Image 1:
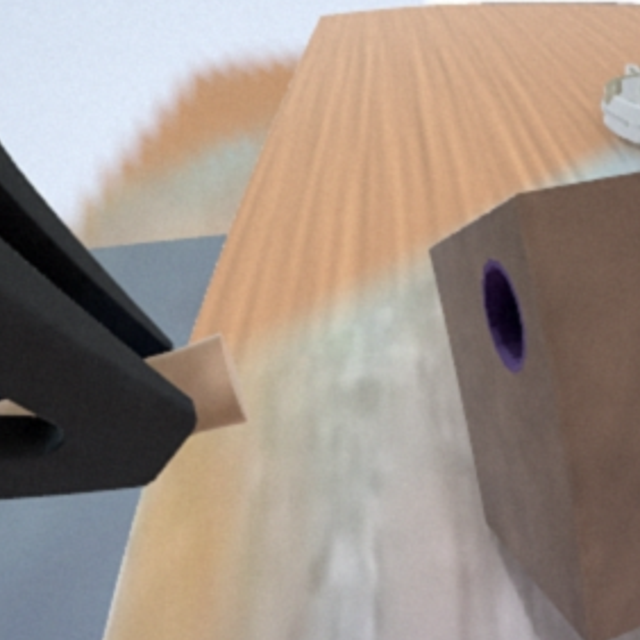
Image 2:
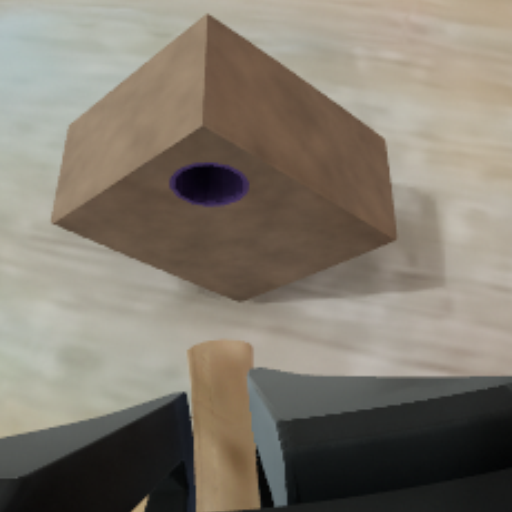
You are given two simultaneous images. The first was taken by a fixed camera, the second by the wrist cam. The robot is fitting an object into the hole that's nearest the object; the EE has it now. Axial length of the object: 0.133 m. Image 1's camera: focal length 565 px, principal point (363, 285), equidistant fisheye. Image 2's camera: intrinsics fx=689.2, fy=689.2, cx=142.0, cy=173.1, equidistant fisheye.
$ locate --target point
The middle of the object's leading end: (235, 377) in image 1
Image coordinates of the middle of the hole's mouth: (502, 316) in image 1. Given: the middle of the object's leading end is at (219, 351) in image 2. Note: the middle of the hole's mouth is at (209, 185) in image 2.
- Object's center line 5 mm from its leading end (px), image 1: (198, 389)
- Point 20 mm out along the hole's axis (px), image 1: (366, 349)
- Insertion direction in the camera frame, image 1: [0.97, -0.21, 0.08]
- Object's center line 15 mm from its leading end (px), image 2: (225, 433)
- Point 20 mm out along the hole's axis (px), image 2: (204, 272)
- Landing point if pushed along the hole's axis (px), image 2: (226, 173)
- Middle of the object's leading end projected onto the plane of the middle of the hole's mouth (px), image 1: (515, 313)
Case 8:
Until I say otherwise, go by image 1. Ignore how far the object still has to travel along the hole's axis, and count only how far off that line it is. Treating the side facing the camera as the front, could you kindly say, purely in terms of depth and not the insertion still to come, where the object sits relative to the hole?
In front of it
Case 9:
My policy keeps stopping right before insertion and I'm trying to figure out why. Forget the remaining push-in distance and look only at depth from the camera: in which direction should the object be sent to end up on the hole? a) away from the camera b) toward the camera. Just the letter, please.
a
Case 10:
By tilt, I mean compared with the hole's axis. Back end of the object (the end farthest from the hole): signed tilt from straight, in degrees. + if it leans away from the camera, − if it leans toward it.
-4°
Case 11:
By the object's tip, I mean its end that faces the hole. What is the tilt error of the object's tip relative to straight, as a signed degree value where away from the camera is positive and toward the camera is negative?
+4°
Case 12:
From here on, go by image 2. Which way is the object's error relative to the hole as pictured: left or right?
Right
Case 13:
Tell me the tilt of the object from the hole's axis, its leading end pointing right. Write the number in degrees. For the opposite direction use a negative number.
-7
